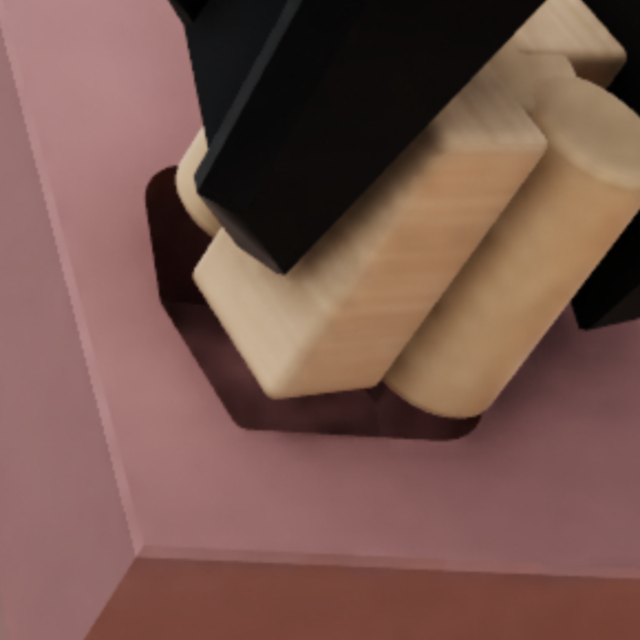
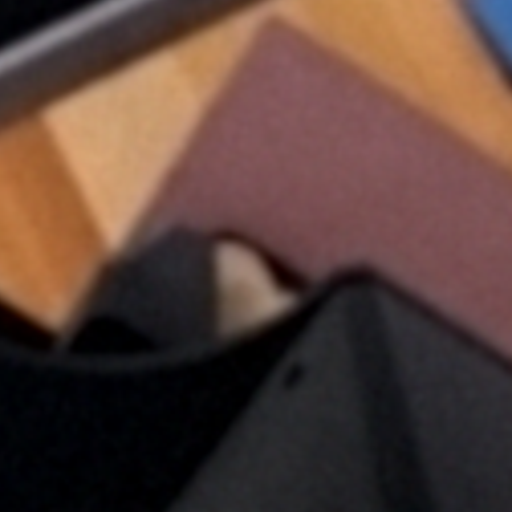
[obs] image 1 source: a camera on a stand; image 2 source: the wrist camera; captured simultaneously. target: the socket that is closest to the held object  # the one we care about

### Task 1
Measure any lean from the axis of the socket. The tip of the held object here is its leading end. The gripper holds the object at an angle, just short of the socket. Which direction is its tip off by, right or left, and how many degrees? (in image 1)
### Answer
Left, 2 degrees
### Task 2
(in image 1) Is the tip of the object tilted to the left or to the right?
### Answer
The tip is tilted to the left.
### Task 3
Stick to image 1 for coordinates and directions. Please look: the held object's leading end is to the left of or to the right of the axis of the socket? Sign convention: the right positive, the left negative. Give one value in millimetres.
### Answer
+0.6
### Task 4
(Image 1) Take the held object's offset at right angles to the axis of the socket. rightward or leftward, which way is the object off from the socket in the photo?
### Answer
rightward
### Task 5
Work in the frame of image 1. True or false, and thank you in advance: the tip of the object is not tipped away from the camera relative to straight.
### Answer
True
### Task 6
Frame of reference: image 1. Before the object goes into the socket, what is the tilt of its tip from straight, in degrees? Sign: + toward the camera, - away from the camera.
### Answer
+2°
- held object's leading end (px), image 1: (338, 289)
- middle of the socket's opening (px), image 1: (321, 301)
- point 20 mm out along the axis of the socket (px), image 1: (437, 120)
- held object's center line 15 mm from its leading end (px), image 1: (432, 154)
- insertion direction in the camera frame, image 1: [-0.48, 0.74, 0.46]
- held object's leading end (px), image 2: (236, 349)
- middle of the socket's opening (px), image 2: (234, 342)
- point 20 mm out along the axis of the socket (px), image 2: (238, 378)
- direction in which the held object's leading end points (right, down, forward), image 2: [-0.03, -0.12, 0.99]
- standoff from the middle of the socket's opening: 1.9 mm
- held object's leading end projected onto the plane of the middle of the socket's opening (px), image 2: (235, 346)
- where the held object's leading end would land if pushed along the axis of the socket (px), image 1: (328, 305)
